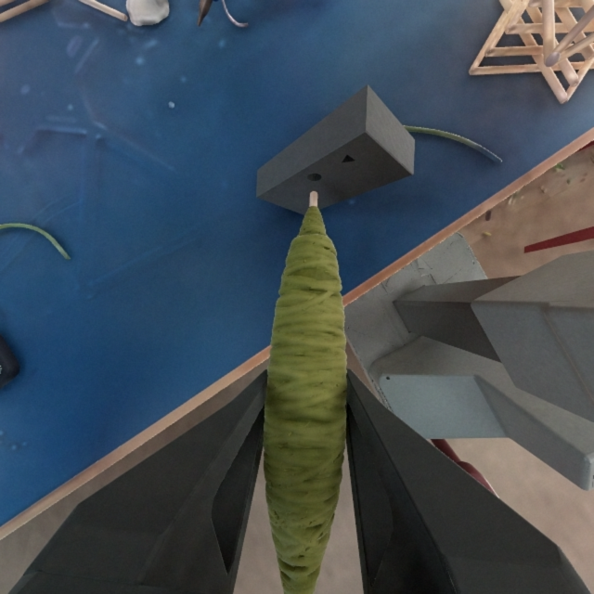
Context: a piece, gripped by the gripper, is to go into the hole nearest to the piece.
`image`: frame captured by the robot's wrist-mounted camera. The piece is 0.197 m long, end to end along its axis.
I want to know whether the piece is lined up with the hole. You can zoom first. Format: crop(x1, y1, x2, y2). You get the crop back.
crop(250, 150, 380, 280)
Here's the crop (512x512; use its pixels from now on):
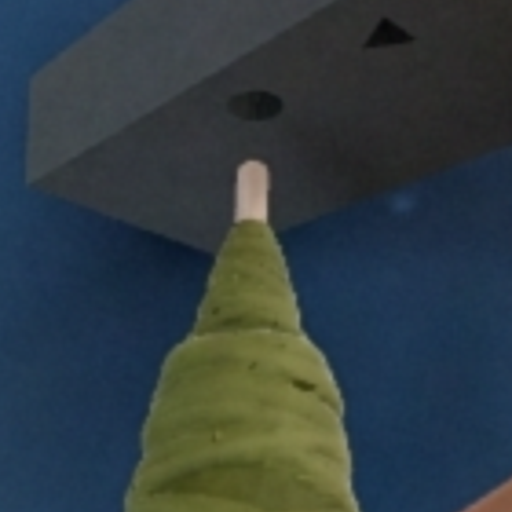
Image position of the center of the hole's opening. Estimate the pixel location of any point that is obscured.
(254,106)
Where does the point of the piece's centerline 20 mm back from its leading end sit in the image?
(248,294)
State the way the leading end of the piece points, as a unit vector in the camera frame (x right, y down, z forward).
[0.05, -0.97, 0.23]
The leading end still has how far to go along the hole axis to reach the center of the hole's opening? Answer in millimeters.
11 mm
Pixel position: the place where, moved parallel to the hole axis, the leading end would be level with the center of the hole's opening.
(255,95)
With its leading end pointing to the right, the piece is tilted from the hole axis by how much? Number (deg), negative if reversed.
0
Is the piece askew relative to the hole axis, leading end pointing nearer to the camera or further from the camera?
Further
